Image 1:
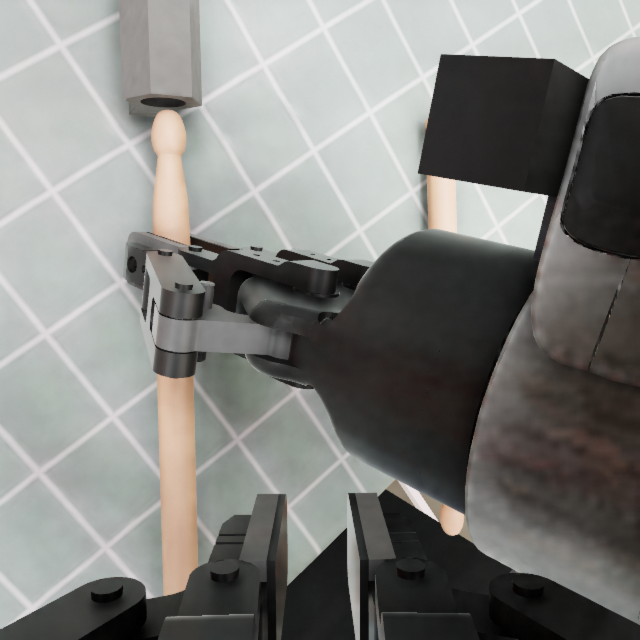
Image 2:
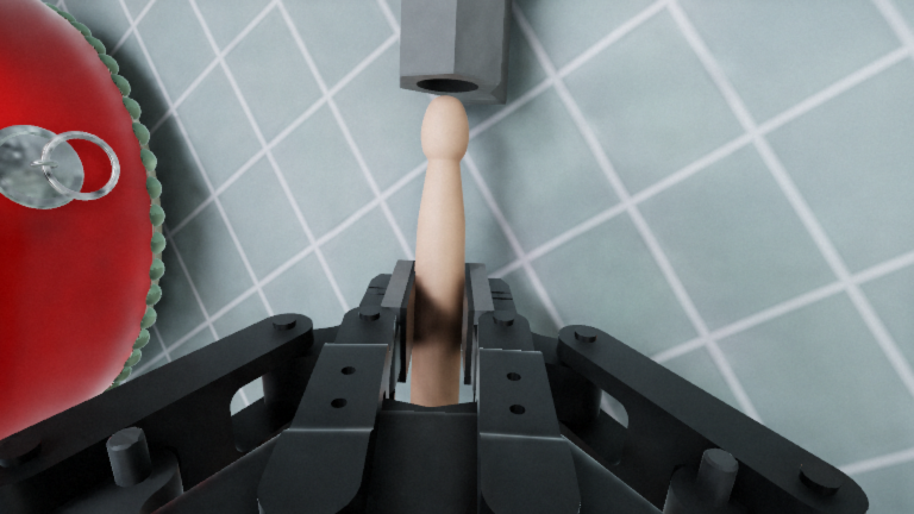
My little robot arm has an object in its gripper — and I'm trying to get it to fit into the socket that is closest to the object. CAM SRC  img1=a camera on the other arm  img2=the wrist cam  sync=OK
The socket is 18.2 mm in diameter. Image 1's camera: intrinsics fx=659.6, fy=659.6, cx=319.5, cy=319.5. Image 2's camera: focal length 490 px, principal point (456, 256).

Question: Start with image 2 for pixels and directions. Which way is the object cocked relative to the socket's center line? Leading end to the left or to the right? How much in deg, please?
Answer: 0 degrees
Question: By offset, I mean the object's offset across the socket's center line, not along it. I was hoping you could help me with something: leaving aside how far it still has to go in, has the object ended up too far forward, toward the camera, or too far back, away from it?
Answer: forward
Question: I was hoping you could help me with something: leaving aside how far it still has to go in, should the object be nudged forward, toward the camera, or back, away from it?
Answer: back
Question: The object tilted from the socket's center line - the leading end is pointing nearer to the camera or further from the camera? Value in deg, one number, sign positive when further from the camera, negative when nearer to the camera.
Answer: 0
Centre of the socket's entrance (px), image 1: (163, 102)
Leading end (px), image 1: (168, 110)
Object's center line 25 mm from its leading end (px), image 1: (169, 173)
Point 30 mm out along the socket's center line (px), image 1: (165, 177)
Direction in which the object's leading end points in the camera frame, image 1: [0.00, -0.99, -0.11]
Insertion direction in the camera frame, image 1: [-0.01, -0.99, -0.10]
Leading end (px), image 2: (446, 96)
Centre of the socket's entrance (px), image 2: (447, 86)
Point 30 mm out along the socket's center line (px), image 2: (443, 189)
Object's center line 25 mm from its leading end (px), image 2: (443, 184)
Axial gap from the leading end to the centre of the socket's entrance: 3 mm
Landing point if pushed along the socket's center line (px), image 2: (447, 83)
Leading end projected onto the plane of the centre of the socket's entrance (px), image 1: (167, 101)
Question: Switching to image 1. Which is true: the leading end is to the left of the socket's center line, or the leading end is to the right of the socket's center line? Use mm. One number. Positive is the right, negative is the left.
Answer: 2
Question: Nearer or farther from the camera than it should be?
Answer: nearer
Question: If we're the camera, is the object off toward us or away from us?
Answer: toward us
